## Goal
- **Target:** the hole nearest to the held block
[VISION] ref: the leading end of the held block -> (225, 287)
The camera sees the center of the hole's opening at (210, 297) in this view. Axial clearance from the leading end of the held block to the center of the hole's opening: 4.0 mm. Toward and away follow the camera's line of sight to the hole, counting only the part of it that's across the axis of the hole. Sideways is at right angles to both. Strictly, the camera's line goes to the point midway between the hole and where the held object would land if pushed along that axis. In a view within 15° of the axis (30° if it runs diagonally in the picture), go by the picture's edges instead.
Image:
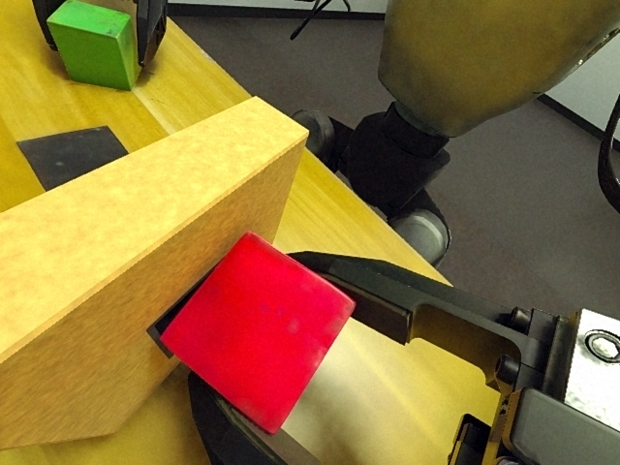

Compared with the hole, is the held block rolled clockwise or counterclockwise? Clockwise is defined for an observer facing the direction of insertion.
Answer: counterclockwise

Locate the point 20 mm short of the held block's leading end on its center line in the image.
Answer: (270, 321)

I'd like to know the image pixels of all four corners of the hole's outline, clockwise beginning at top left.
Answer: (154, 325), (250, 235), (241, 281), (173, 354)

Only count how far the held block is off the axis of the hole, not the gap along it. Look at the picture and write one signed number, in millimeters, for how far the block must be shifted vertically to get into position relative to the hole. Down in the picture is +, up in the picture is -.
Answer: +5.9 mm

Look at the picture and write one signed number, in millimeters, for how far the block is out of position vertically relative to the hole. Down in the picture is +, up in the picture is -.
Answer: -5.9 mm

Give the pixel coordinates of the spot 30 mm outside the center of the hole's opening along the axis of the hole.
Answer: (273, 346)

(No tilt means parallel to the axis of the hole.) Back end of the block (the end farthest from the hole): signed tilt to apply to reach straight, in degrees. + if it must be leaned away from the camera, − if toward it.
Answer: 3°

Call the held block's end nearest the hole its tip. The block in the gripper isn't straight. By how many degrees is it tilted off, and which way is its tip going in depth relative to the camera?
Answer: 3°, tip away from the camera

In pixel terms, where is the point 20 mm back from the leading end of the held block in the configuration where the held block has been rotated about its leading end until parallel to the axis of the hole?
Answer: (270, 321)

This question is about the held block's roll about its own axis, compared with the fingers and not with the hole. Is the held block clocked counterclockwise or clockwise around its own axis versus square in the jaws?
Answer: counterclockwise

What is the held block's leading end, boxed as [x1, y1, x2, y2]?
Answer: [155, 226, 266, 339]

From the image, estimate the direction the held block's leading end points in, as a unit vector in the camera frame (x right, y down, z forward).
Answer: [-0.82, -0.55, 0.17]

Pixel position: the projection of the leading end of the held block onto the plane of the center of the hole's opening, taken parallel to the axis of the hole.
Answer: (216, 280)

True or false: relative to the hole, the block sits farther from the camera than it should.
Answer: False

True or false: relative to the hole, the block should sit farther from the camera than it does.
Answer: True
